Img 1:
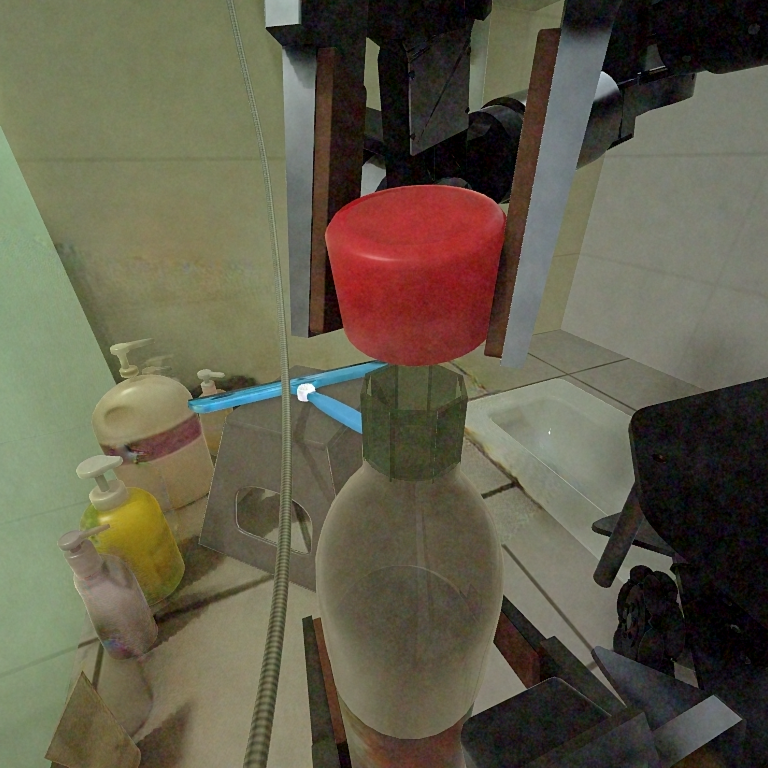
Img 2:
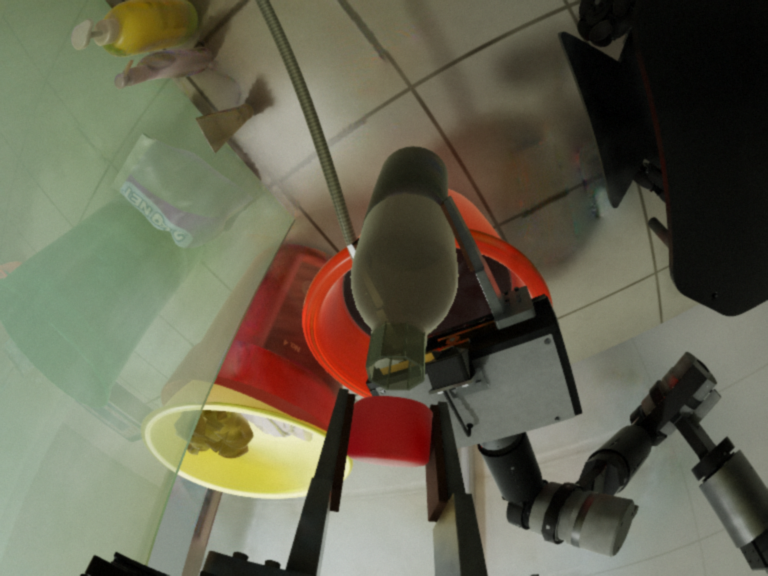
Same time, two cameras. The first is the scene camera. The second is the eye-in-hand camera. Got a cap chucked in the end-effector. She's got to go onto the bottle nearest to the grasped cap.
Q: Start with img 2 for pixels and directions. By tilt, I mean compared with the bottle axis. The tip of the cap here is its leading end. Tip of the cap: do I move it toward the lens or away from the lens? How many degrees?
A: Away from the lens, 18°
